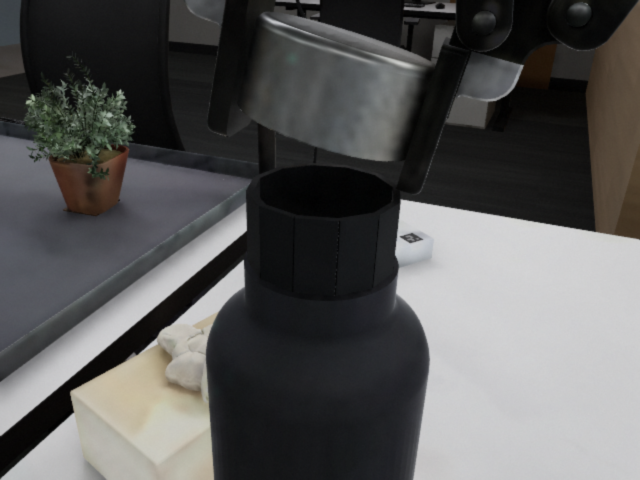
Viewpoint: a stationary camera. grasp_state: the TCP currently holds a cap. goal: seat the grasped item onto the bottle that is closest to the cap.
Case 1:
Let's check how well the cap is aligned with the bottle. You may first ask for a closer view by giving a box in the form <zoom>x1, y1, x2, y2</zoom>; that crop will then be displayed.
<zoom>170, 0, 460, 290</zoom>
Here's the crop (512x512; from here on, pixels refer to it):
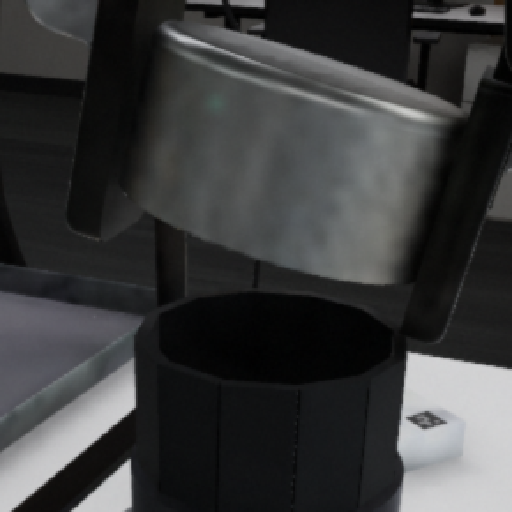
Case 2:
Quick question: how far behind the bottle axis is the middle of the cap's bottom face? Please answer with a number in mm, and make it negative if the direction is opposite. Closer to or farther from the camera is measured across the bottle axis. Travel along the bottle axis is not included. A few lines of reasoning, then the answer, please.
Leading end at [275, 223], bottle at [272, 332]
Gap along the axis ≈ 16.8 mm
Pushed straight on, it lands at [272, 323]
Its miss has a component of 8.6 px away from the viewer
Scale that way ≈ 2.23 px/mm
Offset = 8.6 / 2.23 = 3.9 mm
=> 3.9
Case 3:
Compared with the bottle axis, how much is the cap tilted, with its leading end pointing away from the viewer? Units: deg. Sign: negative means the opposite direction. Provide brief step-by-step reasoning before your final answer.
If it were straight, the cap would be seen about 75° from end-on
It's seen about 77° from end-on
Its rear end leans 77 - 75 = 2° away from the viewer, so its leading end points toward the viewer
=> -2
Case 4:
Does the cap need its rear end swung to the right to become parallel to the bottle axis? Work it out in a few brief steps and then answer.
Leading end at [275, 223]
20 mm back along its center line: [313, 95]
If it were straight, that would be at [280, 90]
The difference has a component of 33.5 px to the right
At about 6.74 px/mm, that's 33.5 / 6.74 = 5.0 mm
Its rear end leans asin(5.0 / 20) = 14° that way, so its leading end points to the left
=> no
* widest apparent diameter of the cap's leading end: 323 px
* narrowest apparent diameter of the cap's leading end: 72 px
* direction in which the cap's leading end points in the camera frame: [-0.28, 0.88, 0.40]
